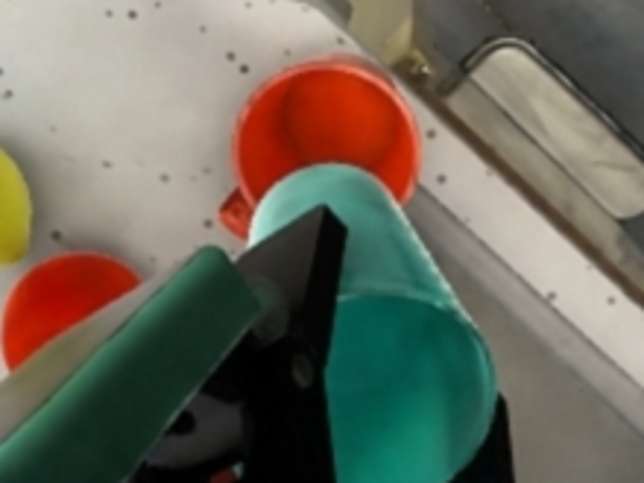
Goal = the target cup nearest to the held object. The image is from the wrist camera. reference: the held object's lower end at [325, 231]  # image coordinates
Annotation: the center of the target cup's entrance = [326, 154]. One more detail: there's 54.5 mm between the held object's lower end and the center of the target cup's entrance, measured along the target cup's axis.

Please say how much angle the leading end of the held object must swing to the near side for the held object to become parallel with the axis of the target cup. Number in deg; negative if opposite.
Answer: -1
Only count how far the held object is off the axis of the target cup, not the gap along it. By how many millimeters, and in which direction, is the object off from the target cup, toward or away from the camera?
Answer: 1.6 mm toward the camera
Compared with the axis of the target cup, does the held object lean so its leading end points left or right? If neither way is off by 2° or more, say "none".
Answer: Left
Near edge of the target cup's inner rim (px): [348, 72]
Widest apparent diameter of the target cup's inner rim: 177 px
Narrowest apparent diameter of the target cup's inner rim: 166 px
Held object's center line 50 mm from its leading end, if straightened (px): [298, 344]
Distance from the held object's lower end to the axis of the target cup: 5.4 mm
